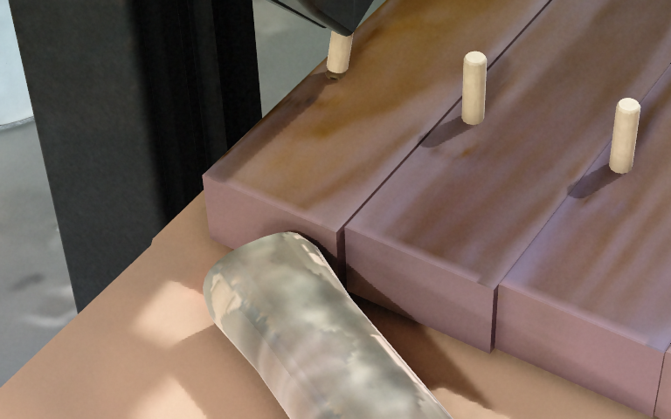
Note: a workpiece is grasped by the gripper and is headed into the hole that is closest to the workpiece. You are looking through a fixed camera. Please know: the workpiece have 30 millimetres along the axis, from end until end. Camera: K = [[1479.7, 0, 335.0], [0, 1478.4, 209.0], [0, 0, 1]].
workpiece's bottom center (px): [336, 69]
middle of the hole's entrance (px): [335, 73]
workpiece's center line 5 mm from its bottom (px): [339, 52]
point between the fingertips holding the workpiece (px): [347, 11]
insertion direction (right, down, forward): [0.03, 0.73, 0.68]
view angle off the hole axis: 52°
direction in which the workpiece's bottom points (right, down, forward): [-0.14, 0.87, 0.47]
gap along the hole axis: 2 mm
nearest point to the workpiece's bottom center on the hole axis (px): [335, 68]
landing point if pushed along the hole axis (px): [336, 74]
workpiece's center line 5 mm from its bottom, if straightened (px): [336, 54]
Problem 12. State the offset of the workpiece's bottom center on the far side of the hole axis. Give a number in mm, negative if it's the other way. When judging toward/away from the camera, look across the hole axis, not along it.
0
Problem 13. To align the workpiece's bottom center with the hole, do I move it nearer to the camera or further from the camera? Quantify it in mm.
0 mm
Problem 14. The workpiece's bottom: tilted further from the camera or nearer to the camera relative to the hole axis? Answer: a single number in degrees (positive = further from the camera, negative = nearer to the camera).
-14
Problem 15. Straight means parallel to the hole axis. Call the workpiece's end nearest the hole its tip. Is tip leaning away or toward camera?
toward
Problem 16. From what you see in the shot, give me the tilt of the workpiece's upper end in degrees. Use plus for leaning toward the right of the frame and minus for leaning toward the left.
10°
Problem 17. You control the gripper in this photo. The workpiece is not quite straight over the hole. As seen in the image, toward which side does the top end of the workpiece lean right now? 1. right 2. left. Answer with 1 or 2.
1
